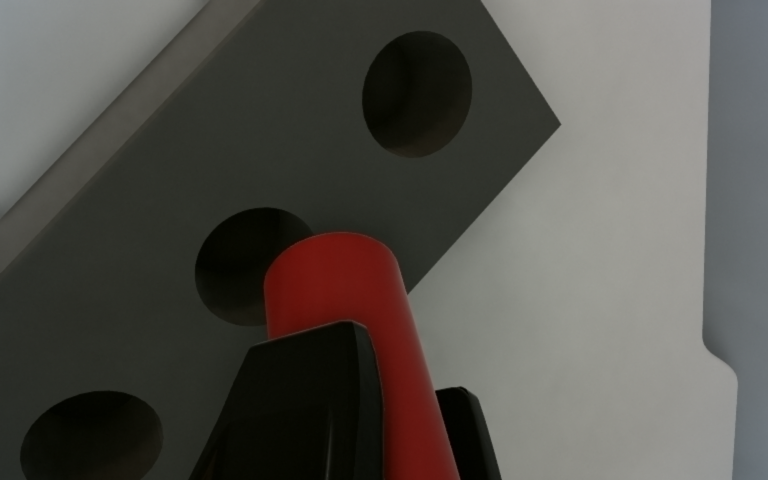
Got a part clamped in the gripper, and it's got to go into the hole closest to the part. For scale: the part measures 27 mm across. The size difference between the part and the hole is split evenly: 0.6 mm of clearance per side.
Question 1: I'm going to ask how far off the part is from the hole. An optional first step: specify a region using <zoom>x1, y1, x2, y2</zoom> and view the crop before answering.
<zoom>110, 90, 430, 410</zoom>
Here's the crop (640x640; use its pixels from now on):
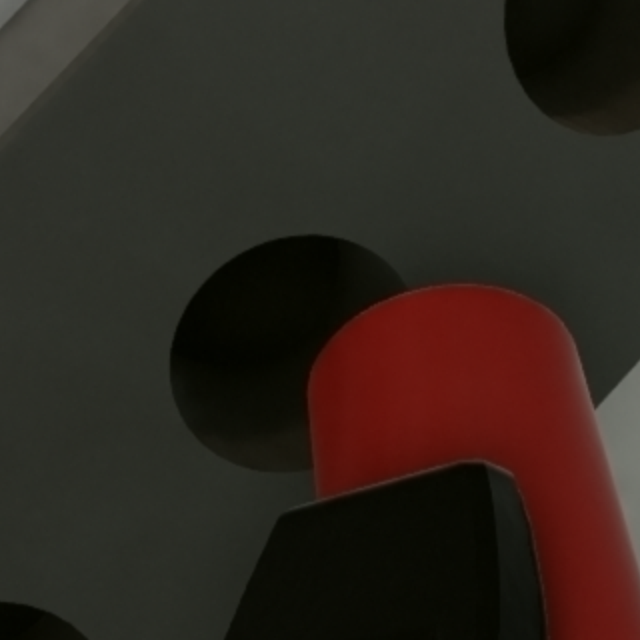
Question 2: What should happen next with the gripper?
Swing the part's rear end 12° right and 24° up in the image, pivoting on its leading end. Move the part 9.9 mm left and 3.7 mm down in the image. Then guide it straight in.
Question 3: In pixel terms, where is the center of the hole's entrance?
(300, 357)
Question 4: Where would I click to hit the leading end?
(443, 373)
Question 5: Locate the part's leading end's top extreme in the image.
(447, 278)
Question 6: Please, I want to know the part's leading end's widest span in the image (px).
270 px
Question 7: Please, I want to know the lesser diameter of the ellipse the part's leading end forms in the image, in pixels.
173 px
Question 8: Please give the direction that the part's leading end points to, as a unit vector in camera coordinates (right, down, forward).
[-0.20, -0.71, 0.67]
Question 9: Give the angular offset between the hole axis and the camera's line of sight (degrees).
27°
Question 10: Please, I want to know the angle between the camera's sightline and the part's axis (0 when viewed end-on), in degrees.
50°
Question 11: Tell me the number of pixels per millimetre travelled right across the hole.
9.0
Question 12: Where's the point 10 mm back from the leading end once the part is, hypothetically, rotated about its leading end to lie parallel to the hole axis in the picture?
(482, 414)
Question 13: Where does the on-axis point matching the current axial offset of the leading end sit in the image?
(350, 426)
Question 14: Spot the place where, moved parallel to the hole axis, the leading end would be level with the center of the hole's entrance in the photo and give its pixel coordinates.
(384, 311)
